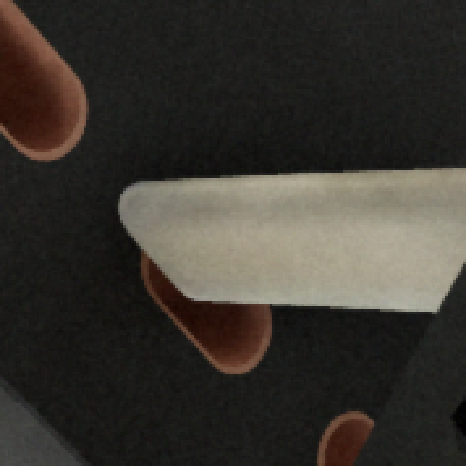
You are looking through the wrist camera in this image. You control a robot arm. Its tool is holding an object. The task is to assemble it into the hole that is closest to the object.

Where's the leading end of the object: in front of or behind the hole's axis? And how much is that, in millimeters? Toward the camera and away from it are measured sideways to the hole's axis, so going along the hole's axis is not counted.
5 mm in front
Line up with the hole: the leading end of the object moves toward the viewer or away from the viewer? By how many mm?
5 mm away
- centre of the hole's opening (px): (209, 295)
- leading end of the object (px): (164, 241)
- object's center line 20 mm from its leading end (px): (317, 243)
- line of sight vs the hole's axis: 38 degrees
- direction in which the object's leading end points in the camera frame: [-0.67, 0.05, 0.74]
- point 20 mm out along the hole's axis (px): (364, 299)
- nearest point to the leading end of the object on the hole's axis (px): (210, 295)
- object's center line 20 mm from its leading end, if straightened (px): (318, 239)
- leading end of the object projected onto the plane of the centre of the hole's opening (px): (162, 241)
